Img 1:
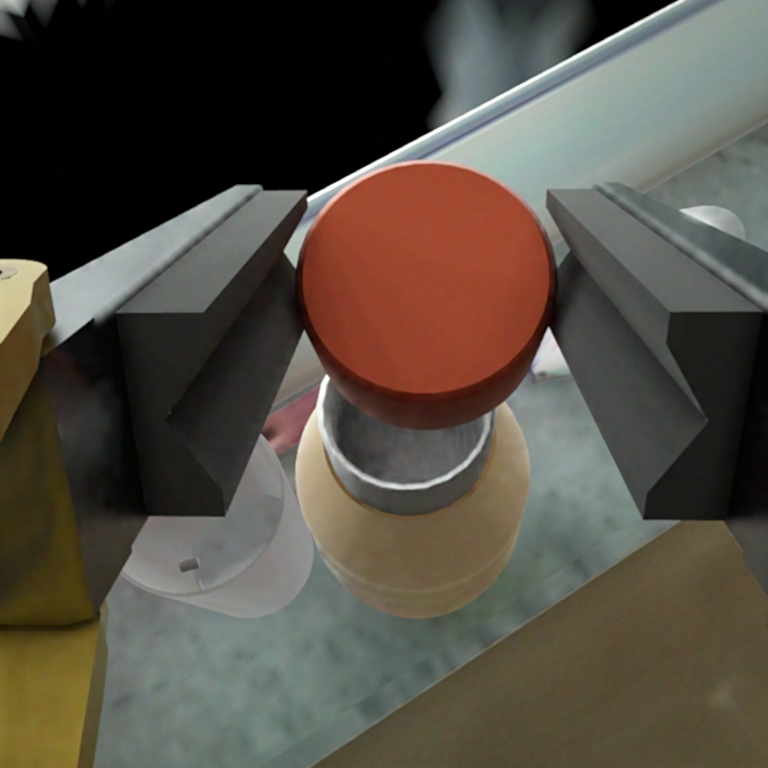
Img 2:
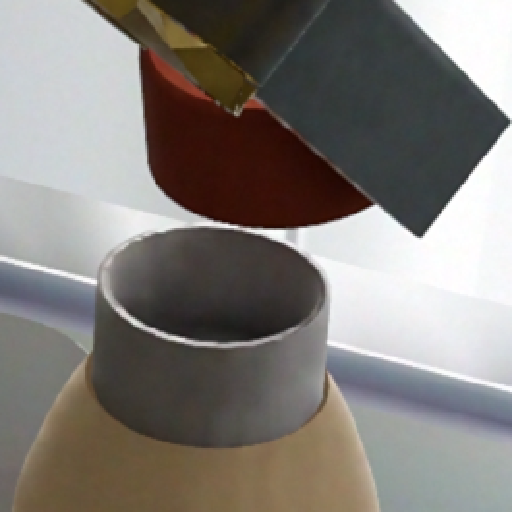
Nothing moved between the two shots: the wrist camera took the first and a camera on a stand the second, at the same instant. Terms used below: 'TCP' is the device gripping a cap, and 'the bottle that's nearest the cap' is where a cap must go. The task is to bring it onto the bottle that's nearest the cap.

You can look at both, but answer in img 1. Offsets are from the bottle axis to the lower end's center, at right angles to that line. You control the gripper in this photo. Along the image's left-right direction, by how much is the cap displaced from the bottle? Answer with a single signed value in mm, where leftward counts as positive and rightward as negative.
-4.2 mm

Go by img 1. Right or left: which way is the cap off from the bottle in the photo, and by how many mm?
Right, 4.2 mm

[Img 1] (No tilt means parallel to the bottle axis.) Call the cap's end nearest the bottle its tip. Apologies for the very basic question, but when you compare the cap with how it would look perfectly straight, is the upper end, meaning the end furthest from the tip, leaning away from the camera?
No

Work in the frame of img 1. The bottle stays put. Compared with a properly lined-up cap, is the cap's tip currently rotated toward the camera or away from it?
The tip is rotated 8.0° away from the camera.

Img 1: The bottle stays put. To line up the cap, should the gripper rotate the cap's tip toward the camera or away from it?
Rotate the tip 8.0° toward the camera.

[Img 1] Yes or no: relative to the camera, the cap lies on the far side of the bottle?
Yes

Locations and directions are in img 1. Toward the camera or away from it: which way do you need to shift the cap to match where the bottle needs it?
Toward

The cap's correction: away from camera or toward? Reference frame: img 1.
Toward the camera.
